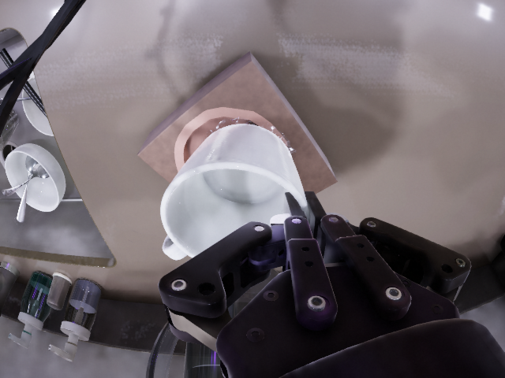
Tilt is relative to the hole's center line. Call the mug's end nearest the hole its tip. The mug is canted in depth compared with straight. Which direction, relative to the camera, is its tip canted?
Away from the camera
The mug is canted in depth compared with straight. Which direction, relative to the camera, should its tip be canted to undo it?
Toward the camera
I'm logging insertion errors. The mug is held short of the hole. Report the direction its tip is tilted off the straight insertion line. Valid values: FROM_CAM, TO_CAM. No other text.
FROM_CAM
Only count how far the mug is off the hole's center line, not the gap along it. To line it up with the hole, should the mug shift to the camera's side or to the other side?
the other side
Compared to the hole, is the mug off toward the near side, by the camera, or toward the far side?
Toward the near side, 5.9 mm.
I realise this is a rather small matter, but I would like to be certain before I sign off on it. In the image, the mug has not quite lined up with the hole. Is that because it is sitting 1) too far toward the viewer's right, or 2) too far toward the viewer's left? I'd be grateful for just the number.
1
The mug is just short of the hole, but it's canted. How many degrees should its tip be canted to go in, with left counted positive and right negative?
+7°
